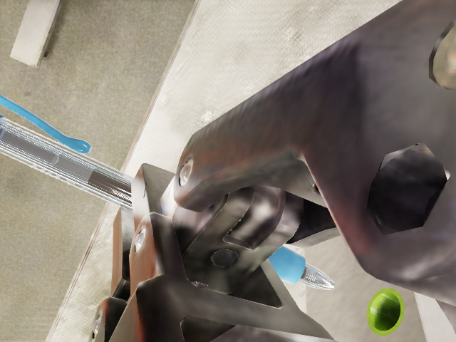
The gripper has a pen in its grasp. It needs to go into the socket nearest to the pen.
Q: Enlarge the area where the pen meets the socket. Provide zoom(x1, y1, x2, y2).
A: zoom(240, 152, 430, 342)
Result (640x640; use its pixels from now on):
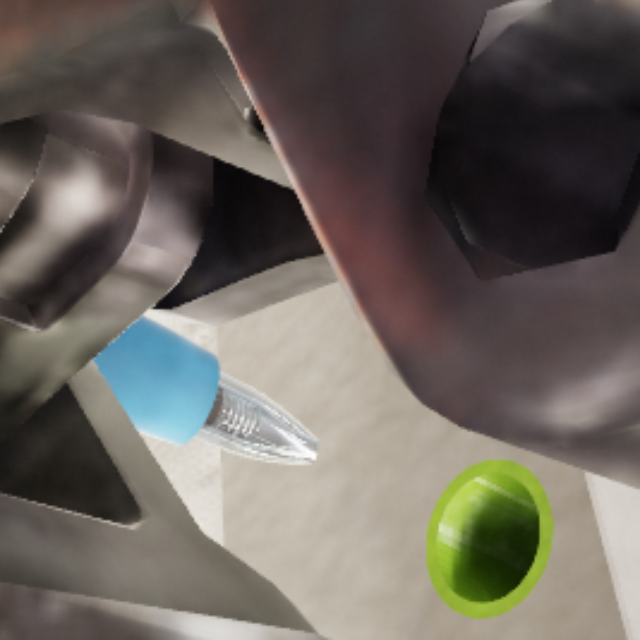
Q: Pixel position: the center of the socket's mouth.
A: (486, 536)
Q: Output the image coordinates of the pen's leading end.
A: (310, 451)
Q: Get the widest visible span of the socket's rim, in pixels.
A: 132 px
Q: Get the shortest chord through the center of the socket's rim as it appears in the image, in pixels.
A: 101 px
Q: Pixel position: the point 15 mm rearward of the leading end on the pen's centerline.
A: (178, 390)
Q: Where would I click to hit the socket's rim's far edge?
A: (442, 515)
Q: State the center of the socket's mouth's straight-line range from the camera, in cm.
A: 15.1 cm
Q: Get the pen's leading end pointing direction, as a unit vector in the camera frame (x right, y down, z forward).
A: [0.89, 0.43, 0.15]
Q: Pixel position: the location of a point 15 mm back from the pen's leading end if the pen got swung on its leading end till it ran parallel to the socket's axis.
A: (190, 392)
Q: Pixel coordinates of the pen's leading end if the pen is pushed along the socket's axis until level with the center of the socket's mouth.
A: (474, 531)
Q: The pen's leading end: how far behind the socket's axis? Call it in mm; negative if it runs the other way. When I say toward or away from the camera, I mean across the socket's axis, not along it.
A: 2
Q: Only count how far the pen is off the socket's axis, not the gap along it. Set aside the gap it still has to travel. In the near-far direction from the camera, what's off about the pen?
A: It's too far from the camera.
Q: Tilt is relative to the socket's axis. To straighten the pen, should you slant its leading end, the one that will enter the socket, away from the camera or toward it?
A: away
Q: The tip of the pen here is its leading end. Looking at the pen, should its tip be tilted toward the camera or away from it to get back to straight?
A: away
